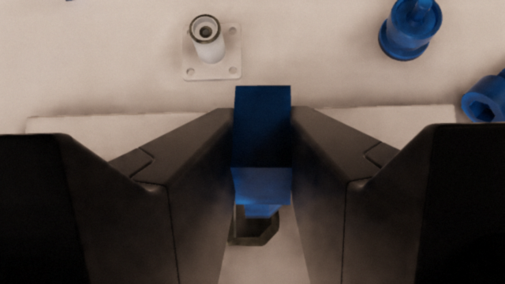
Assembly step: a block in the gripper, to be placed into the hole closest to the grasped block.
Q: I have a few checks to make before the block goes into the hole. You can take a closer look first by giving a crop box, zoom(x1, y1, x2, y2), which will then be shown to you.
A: zoom(170, 80, 360, 270)
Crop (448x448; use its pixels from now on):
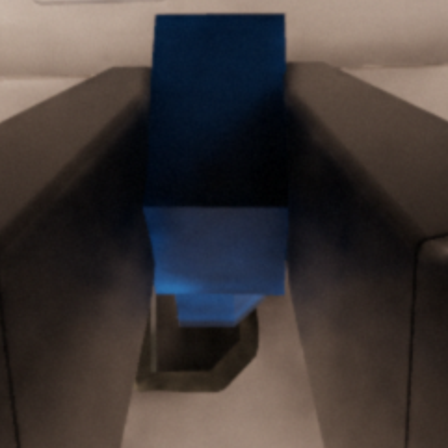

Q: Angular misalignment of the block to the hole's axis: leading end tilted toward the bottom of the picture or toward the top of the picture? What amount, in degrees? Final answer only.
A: 22° down

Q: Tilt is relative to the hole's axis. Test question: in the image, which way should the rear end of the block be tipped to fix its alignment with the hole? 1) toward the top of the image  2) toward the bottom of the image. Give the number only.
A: 2

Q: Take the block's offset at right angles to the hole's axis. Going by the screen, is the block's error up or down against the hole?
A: The error is up on the screen.

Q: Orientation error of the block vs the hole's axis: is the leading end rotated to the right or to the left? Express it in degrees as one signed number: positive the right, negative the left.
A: 0
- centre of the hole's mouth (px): (193, 286)
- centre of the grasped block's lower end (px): (224, 250)
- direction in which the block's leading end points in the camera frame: [0.05, 0.57, 0.82]
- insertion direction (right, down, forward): [0.04, 0.21, 0.98]
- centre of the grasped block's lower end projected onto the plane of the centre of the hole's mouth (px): (225, 258)
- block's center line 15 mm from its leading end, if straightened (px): (221, 230)
